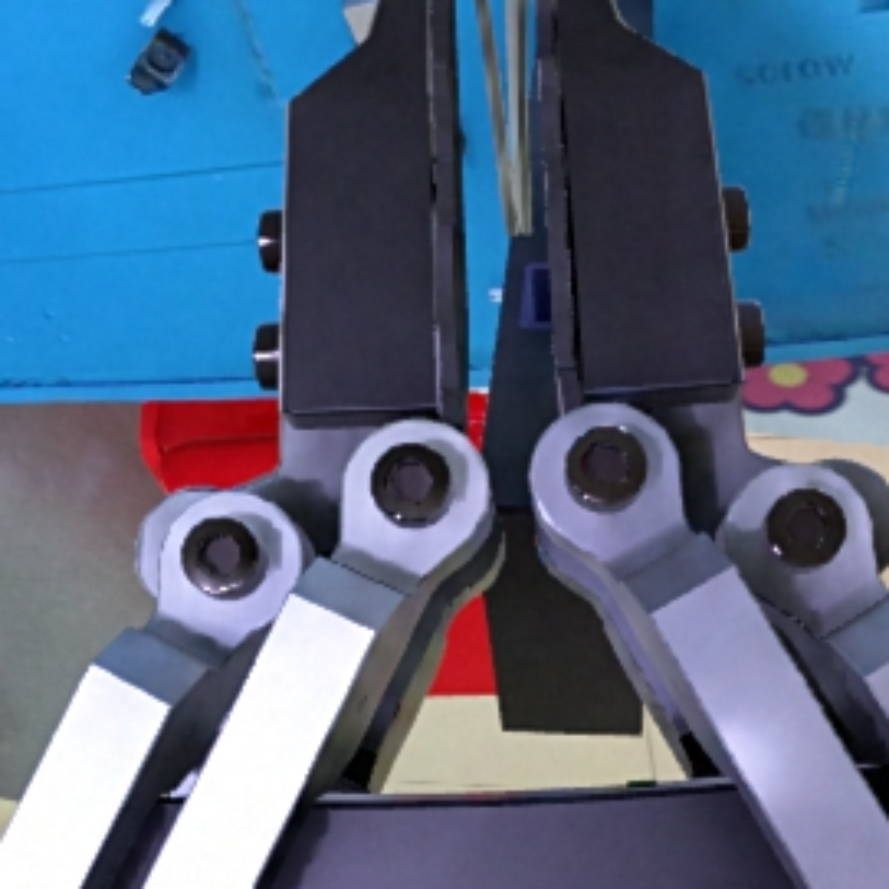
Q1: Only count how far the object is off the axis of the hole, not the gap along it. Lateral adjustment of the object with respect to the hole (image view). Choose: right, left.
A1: Right
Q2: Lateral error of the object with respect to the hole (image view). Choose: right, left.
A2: Left
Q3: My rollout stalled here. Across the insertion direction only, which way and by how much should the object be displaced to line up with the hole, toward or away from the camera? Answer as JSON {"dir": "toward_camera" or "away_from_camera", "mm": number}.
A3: {"dir": "toward_camera", "mm": 1.5}
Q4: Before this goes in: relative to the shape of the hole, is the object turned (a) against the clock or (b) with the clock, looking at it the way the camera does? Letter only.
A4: a
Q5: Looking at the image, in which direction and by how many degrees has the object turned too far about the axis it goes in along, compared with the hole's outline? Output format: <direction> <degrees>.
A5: counterclockwise 12
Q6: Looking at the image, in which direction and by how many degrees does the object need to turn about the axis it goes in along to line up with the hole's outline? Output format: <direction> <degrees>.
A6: clockwise 12
